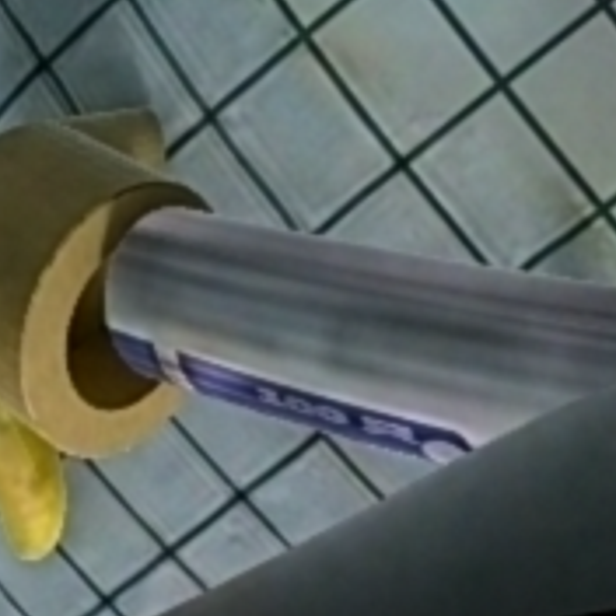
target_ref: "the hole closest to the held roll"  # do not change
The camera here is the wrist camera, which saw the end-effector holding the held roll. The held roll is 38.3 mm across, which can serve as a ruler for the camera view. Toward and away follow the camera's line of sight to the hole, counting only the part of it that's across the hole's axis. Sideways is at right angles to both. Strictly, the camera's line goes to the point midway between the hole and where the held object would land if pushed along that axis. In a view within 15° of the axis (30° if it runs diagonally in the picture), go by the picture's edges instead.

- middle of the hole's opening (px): [134, 325]
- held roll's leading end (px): [159, 290]
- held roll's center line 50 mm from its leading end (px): [336, 336]
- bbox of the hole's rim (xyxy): [65, 235, 196, 411]
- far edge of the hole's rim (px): [182, 351]
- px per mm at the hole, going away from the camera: 2.7
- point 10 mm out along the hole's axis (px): [164, 343]
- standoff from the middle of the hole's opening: 3.9 mm
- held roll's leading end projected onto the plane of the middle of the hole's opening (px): [147, 283]
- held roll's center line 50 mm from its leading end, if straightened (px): [335, 383]
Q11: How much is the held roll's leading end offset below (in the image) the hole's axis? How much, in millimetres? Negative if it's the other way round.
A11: -9.8
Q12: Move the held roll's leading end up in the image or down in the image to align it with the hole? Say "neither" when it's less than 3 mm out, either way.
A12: down
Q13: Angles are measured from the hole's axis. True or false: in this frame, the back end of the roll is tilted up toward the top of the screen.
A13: True
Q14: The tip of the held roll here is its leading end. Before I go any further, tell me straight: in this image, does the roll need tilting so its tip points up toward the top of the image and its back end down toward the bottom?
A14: Yes
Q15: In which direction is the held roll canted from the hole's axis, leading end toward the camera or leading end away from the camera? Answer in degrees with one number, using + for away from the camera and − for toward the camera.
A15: +7
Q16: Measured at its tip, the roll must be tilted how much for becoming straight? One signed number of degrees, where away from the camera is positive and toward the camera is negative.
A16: -7°
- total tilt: 12°
